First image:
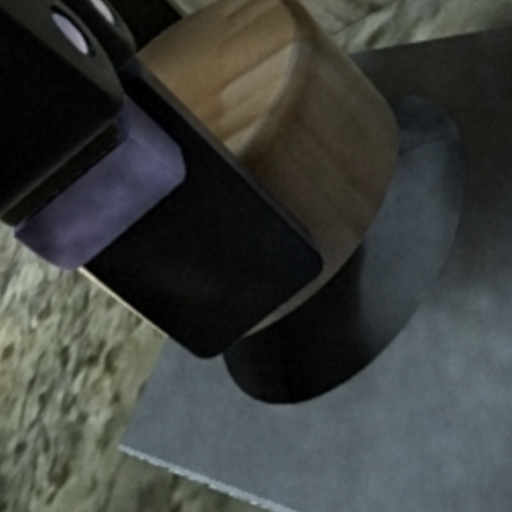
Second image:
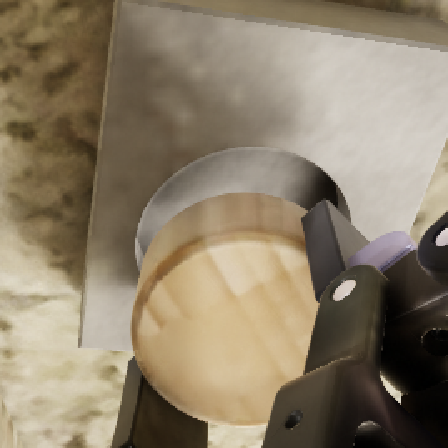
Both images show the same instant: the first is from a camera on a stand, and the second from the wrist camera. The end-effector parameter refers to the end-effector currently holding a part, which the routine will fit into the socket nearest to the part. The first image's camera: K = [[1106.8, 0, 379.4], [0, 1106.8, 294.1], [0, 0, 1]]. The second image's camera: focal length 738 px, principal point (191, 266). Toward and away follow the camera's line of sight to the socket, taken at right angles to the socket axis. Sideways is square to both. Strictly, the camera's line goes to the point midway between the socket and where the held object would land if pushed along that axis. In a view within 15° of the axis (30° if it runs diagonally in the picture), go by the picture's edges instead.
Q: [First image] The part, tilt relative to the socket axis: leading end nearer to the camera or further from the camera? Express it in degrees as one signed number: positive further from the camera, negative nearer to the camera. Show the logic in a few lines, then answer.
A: Leading end at (267, 210)
10 mm back along its center line: (225, 170)
If it were straight, that would be at (217, 178)
The difference has a component of 1.4 px nearer to the camera
At about 3.02 px/mm, that's 1.4 / 3.02 = 0.5 mm
Its back end leans asin(0.5 / 10) = 3° that way, so its leading end points further from the camera
Final answer: 3

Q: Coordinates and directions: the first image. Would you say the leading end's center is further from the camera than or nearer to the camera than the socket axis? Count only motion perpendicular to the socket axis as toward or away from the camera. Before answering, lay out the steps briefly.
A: The first image: leading end at (267, 210), socket at (332, 244)
The second image: leading end at (242, 286), socket at (244, 246)
Let g be the gap along the axis, d the offset away from the first image's camera, and s the offset downward in the first image
s ≈ 0.9 mm
In the first image it looks 11.2 mm out along the axis: 0.84 g + 0.54 d = 11.2
In the second image it looks -2.8 mm across the axis (right is positive): -0.66 d + 0.75 s = -2.8
Solving: g = 9.9 mm, d = 5.3 mm
Final answer: further

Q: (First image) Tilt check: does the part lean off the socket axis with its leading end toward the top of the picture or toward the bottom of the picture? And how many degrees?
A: 9° down
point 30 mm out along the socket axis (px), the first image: (180, 147)
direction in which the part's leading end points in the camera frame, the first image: [0.56, 0.54, 0.62]
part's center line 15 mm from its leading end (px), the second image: (244, 320)
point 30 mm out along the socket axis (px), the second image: (264, 322)
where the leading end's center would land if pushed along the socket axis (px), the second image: (237, 263)
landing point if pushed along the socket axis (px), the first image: (313, 239)

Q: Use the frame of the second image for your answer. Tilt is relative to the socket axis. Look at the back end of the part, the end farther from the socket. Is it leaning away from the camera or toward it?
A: Toward it

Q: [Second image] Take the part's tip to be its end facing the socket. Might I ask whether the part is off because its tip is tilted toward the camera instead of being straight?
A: No

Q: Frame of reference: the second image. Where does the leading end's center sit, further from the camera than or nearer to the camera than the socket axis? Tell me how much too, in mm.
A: 4.6 mm further
